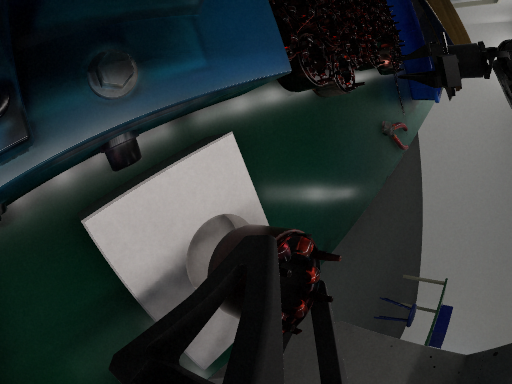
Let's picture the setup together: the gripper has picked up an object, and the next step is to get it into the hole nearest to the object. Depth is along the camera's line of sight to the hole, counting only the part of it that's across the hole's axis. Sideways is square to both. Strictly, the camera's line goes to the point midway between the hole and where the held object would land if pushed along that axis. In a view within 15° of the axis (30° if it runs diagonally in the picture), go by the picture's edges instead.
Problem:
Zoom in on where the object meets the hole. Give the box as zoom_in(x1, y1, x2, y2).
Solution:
zoom_in(160, 134, 410, 384)
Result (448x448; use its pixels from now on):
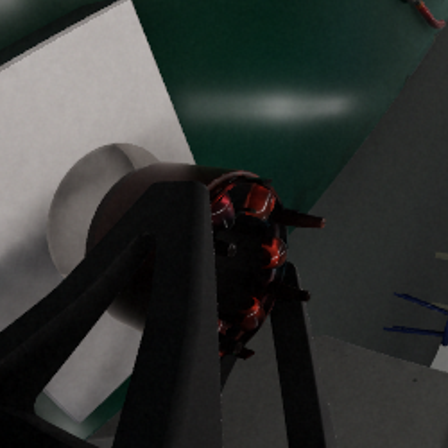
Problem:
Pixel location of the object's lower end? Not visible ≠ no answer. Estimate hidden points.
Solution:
(148, 243)
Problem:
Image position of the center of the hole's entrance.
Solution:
(116, 220)
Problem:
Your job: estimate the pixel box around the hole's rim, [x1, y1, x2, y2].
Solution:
[47, 142, 173, 293]
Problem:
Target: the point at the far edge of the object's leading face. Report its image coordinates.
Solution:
(194, 260)
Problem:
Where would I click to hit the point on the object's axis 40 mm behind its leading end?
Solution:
(267, 275)
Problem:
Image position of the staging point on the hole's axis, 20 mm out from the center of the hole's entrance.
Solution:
(158, 237)
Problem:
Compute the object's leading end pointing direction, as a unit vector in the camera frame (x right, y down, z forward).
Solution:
[-0.73, 0.00, 0.68]
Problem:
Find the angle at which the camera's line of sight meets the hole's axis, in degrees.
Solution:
40°
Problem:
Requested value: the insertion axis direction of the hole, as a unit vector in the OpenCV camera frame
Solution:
[-0.68, -0.05, 0.73]
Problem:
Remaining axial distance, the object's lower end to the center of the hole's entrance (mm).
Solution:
17.3 mm
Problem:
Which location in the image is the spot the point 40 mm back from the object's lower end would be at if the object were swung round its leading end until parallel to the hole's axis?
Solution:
(260, 285)
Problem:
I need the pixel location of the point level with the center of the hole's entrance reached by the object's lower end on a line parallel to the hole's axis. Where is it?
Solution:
(113, 229)
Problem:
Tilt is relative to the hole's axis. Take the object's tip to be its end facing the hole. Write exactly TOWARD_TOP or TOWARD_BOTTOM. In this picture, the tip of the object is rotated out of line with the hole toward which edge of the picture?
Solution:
TOWARD_BOTTOM
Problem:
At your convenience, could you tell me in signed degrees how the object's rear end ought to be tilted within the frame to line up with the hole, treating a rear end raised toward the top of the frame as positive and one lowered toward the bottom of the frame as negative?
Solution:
-4°
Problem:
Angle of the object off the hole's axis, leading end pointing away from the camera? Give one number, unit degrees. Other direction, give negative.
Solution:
-2
